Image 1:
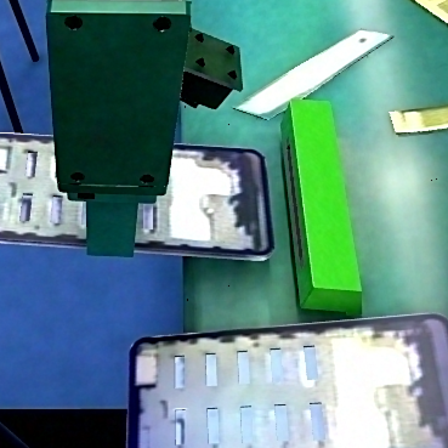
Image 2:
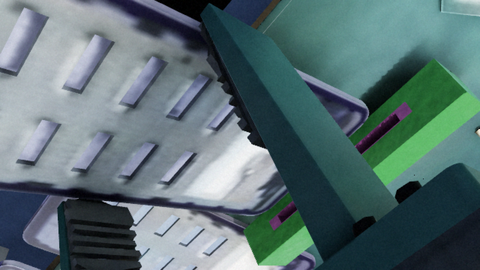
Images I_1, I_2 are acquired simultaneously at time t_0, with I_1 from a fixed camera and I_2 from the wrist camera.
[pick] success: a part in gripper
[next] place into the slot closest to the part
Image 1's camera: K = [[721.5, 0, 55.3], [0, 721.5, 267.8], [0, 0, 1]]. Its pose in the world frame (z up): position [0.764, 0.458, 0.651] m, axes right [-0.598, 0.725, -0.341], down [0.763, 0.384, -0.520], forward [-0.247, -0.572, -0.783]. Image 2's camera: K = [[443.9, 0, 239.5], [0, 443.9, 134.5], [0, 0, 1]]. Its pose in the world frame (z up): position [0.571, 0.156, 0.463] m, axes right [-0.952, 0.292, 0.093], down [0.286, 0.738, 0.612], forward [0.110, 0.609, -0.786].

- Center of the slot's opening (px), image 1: [294, 199]
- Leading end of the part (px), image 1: [270, 202]
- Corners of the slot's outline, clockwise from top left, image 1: [289, 143], [302, 255], [299, 261], [286, 149]
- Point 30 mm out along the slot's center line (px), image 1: [240, 195]
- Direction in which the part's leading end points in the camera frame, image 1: [1.00, 0.07, -0.03]
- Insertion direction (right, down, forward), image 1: [1.00, 0.08, -0.03]
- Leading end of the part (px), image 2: [313, 166]
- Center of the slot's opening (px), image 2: [333, 171]
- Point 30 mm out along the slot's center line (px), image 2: [295, 161]
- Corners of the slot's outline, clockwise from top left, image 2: [277, 215], [393, 112], [400, 120], [281, 223]
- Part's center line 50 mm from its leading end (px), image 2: [235, 146]
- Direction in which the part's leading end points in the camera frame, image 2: [0.70, 0.20, 0.69]
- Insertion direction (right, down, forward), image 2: [0.70, 0.20, 0.69]
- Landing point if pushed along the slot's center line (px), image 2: [328, 170]
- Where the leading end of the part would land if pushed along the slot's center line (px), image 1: [293, 204]
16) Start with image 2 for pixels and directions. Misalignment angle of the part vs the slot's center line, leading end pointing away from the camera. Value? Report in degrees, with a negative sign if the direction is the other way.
0
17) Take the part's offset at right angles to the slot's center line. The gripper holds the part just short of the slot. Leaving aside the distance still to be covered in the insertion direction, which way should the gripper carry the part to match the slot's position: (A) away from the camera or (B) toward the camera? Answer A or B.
B
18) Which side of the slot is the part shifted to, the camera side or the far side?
The far side, 2.9 mm.
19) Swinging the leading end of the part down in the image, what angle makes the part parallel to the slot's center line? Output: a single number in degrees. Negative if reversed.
0
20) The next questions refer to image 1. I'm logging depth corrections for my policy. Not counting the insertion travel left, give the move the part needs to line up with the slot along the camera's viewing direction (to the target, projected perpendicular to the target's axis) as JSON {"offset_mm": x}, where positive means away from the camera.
{"offset_mm": -0.7}
